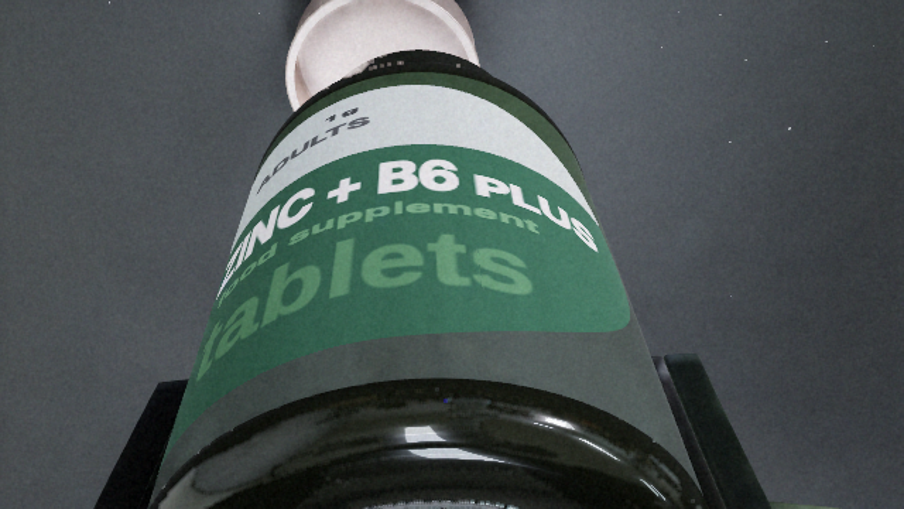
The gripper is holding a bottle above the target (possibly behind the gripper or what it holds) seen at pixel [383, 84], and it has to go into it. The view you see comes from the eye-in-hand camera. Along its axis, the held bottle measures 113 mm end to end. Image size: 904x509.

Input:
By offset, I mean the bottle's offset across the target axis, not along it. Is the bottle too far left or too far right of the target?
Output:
right
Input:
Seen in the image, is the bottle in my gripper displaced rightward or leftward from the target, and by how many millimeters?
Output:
Rightward, 9.6 mm
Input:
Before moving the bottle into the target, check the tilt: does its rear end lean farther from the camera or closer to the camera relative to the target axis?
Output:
Closer
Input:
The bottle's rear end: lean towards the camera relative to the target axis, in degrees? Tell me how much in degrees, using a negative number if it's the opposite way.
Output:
3
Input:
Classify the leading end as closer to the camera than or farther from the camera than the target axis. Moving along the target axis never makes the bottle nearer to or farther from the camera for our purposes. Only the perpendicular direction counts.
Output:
Closer
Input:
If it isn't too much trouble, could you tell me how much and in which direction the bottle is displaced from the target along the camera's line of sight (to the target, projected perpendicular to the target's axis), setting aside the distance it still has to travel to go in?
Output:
7.5 mm toward the camera
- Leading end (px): (419, 153)
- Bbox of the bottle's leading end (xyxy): [310, 48, 525, 243]
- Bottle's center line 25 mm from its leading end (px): (420, 211)
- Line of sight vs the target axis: 25°
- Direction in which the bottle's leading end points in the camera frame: [-0.04, -0.56, 0.83]
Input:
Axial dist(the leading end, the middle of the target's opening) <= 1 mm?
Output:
No
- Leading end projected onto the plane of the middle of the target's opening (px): (420, 61)
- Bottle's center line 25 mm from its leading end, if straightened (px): (418, 217)
